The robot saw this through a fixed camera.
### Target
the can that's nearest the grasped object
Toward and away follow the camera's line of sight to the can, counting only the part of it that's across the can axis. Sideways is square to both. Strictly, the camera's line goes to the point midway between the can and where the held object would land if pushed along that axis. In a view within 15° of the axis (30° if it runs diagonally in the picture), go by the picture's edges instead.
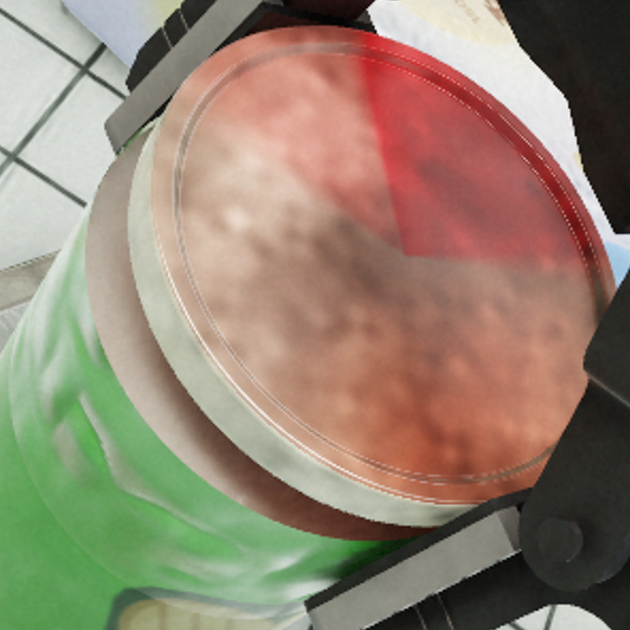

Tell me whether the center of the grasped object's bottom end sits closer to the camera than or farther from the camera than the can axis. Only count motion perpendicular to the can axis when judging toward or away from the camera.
farther
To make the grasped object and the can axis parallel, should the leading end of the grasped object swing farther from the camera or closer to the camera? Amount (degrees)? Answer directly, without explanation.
0.3° closer
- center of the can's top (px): (327, 307)
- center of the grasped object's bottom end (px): (382, 277)
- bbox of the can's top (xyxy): [83, 100, 530, 541]
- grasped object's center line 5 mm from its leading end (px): (401, 259)
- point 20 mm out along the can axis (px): (401, 232)
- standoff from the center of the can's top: 0.9 cm
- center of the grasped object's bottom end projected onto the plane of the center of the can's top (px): (350, 308)
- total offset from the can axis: 0.4 cm
